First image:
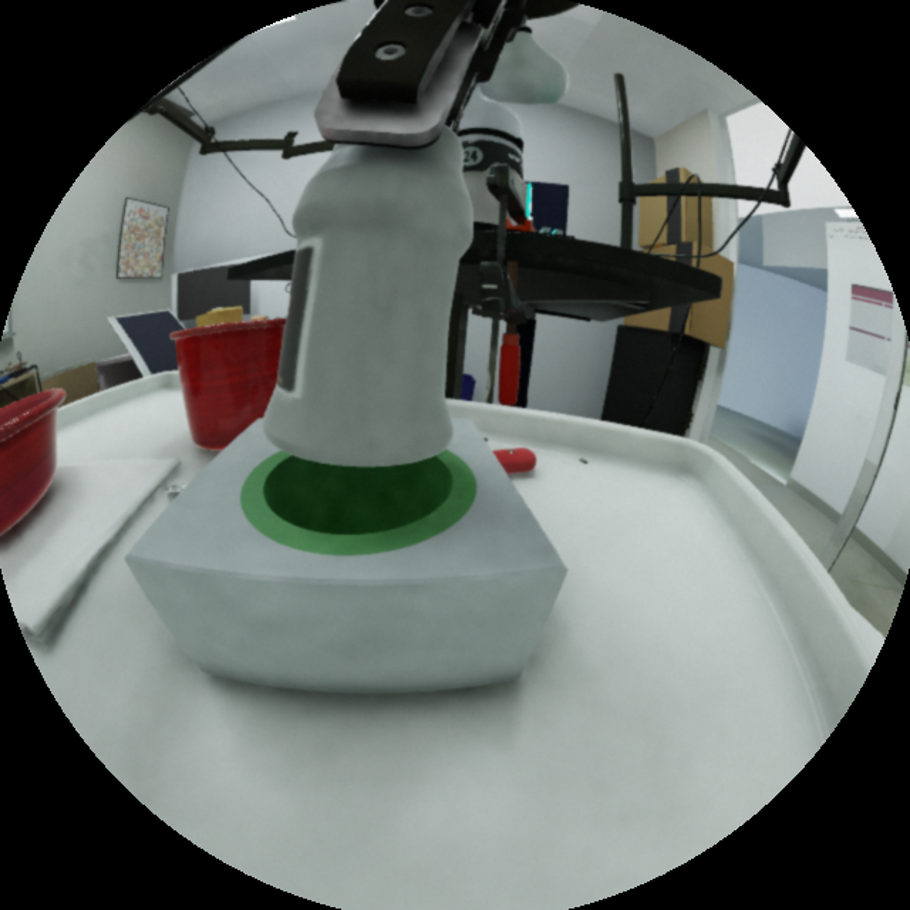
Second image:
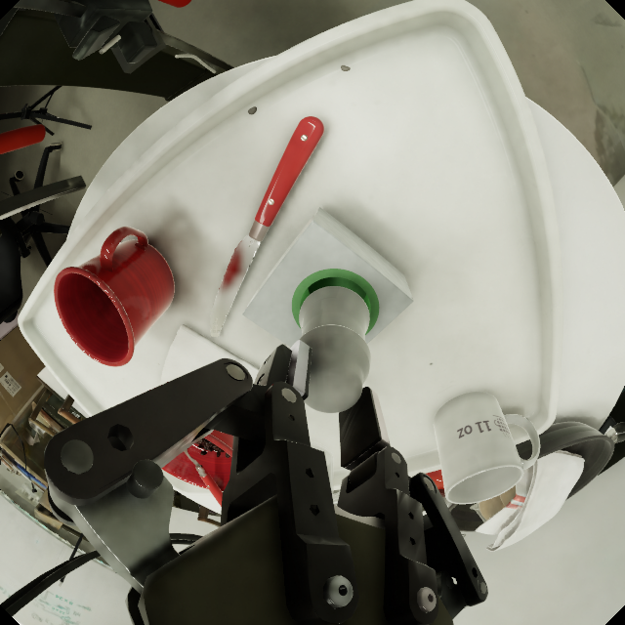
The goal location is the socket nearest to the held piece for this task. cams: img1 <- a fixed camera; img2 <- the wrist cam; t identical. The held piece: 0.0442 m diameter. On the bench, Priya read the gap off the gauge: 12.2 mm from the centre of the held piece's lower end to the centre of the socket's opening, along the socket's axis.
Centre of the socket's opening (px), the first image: [357, 475]
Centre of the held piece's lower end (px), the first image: [357, 427]
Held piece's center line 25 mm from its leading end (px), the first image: [368, 318]
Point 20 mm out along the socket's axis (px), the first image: [354, 395]
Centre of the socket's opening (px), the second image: [335, 309]
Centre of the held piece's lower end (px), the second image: [334, 318]
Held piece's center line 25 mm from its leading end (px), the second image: [333, 338]
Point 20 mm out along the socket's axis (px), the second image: [333, 326]
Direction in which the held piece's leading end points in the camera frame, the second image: [0.09, -0.44, 0.89]
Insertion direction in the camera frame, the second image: [0.12, -0.51, 0.85]
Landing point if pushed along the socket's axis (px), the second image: [335, 308]
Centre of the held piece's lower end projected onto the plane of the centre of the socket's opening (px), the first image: [360, 474]

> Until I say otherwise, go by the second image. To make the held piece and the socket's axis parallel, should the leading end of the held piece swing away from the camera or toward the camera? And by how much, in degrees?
4.8 degrees toward
